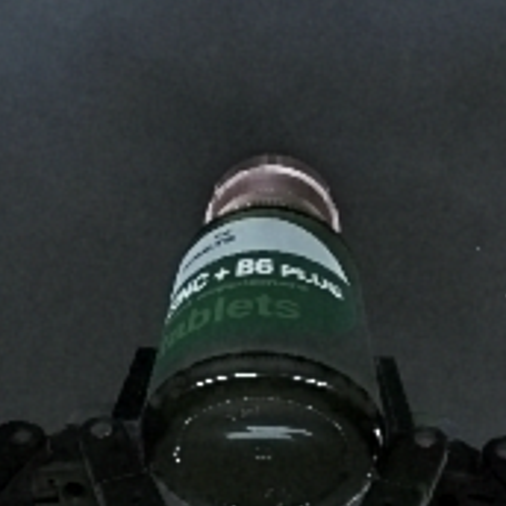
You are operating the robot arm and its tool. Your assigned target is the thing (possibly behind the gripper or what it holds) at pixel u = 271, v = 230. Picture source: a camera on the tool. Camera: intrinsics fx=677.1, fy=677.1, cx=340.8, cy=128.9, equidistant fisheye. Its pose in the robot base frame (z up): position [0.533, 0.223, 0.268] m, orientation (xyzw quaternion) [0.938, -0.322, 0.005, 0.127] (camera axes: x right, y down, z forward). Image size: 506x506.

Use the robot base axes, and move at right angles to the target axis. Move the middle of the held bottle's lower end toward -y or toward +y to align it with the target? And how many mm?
+y, 3.0 mm

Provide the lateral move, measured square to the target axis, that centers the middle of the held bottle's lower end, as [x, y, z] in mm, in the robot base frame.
[3.0, 3.0, 0.0]

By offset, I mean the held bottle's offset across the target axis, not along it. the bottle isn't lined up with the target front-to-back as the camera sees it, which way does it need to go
forward, toward the camera

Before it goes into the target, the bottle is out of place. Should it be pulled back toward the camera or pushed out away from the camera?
Pulled back

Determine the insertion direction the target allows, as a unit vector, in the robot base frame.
[0.00, 0.00, -1.00]

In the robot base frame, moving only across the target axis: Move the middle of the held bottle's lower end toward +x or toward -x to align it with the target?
+x

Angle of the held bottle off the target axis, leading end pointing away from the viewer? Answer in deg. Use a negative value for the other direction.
-6
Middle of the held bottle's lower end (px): [270, 244]
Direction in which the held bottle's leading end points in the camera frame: [-0.07, -0.34, 0.94]

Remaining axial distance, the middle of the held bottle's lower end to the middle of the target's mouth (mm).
Unclear from this far: about 0 to 22 mm. A closer look would help.
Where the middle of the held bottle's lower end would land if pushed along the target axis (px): [270, 240]
